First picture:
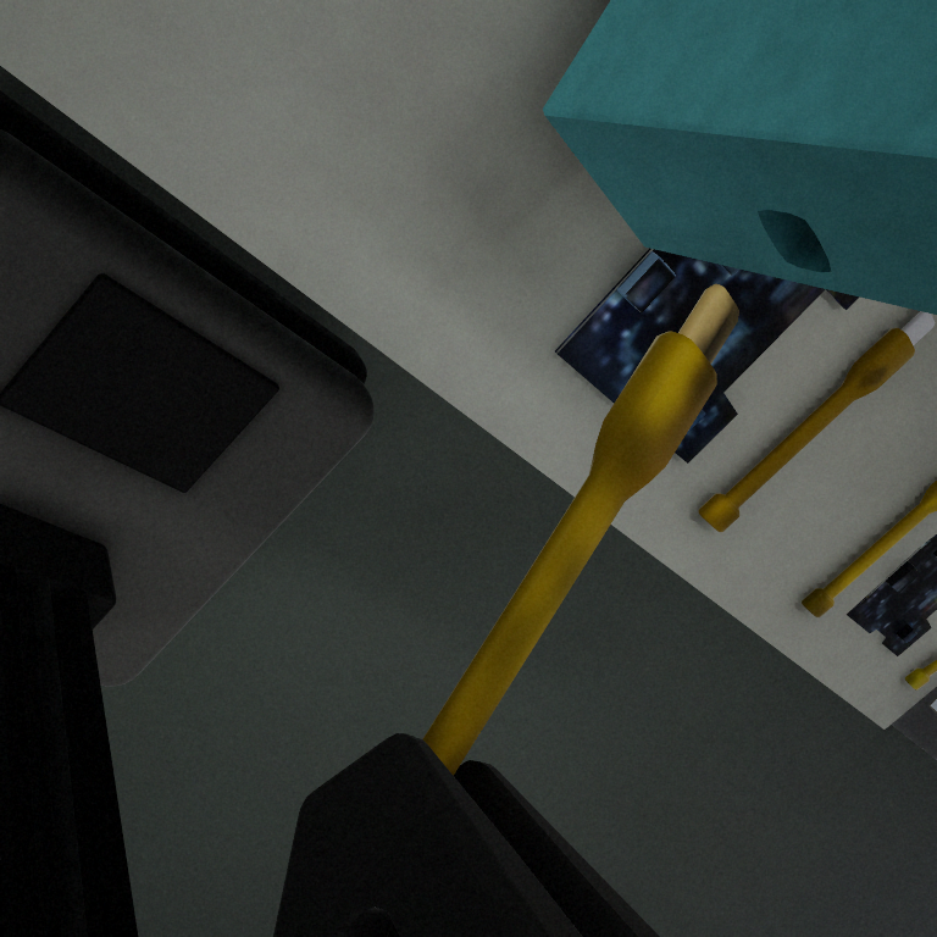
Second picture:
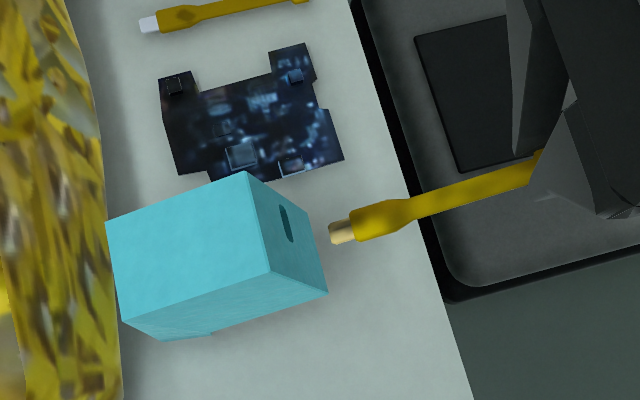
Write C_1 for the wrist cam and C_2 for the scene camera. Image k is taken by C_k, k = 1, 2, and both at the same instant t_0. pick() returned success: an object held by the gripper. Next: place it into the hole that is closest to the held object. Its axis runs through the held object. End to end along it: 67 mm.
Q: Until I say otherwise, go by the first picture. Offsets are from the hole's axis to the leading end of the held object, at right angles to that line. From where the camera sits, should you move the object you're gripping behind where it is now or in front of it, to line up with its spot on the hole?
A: Behind
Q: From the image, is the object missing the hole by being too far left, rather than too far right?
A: Yes
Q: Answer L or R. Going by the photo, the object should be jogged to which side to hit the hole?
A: R
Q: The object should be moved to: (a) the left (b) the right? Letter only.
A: b
